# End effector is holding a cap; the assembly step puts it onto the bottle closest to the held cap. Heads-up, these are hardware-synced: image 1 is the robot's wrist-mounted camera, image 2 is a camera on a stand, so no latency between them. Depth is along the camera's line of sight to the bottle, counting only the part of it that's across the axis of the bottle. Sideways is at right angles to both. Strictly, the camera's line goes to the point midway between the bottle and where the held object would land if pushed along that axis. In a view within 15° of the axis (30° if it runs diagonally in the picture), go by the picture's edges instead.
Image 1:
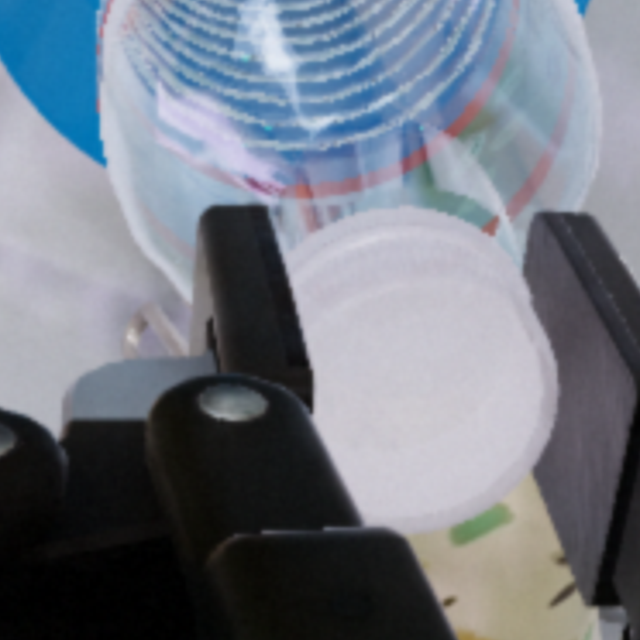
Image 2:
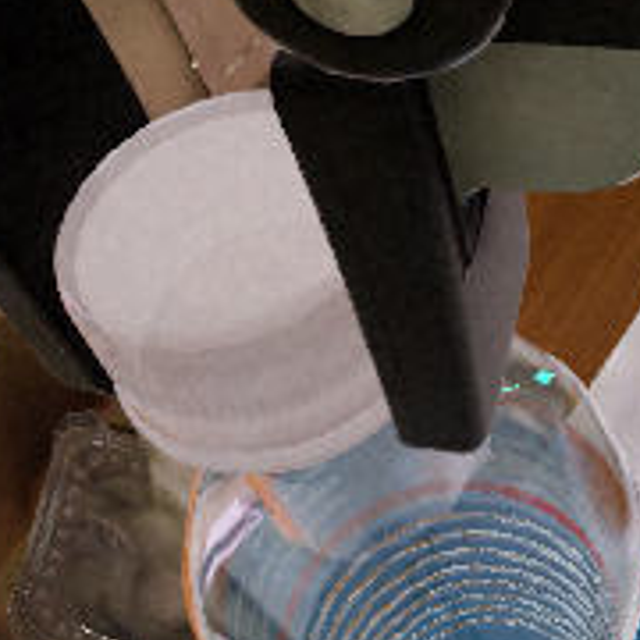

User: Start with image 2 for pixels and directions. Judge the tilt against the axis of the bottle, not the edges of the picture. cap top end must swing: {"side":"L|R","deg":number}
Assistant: {"side":"L","deg":3}

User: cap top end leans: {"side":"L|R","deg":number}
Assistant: {"side":"R","deg":3}

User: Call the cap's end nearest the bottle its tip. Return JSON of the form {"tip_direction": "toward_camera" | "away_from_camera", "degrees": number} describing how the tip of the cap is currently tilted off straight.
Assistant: {"tip_direction": "toward_camera", "degrees": 3}

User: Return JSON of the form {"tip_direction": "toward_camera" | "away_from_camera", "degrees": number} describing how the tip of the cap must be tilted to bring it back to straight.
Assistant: {"tip_direction": "away_from_camera", "degrees": 3}

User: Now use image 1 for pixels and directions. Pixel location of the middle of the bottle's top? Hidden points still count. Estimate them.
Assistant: (410, 297)

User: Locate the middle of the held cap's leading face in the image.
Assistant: (391, 342)

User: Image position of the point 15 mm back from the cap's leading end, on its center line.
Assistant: (417, 414)

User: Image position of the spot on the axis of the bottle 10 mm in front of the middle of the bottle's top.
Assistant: (426, 345)

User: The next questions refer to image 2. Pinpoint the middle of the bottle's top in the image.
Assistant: (328, 359)

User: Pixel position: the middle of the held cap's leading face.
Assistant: (272, 326)

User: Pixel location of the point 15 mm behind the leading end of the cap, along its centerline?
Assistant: (214, 199)

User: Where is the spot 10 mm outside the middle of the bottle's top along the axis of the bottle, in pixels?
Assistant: (298, 293)

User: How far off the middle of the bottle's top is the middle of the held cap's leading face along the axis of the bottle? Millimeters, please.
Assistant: 6.9 mm

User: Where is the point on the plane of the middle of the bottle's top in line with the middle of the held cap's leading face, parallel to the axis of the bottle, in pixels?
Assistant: (295, 369)

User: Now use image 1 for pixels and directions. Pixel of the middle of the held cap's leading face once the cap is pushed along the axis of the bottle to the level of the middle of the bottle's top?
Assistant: (381, 309)

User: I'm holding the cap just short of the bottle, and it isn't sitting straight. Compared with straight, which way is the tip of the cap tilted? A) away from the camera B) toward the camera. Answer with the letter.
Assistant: A

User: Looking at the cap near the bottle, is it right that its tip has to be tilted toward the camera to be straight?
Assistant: Yes
